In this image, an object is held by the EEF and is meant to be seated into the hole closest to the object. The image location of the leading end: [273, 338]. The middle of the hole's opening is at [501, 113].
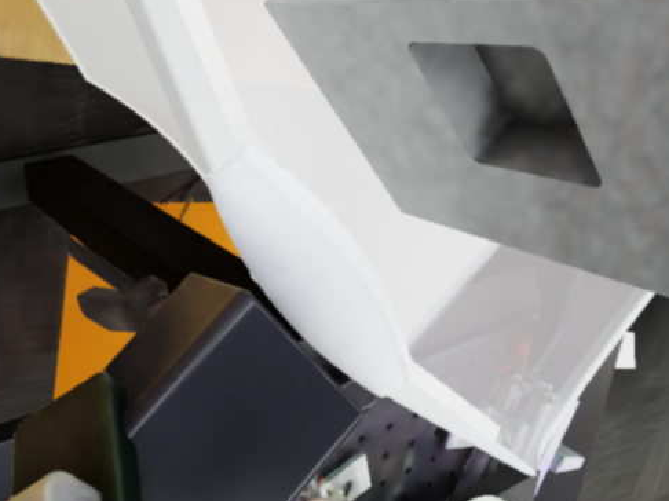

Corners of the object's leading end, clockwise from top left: [188, 270], [248, 288], [372, 418], [293, 376]
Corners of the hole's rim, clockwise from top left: [404, 41], [541, 46], [605, 189], [471, 161]
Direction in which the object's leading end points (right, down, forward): [0.68, -0.72, 0.13]
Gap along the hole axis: 67 mm
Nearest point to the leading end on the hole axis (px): [286, 349]
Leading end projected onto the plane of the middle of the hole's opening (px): [486, 106]
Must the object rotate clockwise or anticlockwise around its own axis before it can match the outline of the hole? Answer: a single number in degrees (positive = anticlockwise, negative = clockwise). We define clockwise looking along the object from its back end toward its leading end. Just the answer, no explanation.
-15
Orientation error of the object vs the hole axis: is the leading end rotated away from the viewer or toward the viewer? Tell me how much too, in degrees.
Away, 1 degree
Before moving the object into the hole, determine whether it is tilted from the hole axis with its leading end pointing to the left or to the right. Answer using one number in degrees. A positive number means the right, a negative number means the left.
0
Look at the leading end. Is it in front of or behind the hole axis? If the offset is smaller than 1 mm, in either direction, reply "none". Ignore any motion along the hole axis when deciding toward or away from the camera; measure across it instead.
Behind
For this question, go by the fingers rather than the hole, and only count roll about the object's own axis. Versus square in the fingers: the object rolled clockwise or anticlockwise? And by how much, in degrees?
Anticlockwise, 18 degrees
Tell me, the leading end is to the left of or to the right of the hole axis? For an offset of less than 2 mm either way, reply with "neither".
Left
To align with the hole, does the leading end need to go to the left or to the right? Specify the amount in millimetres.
Right, 3 mm
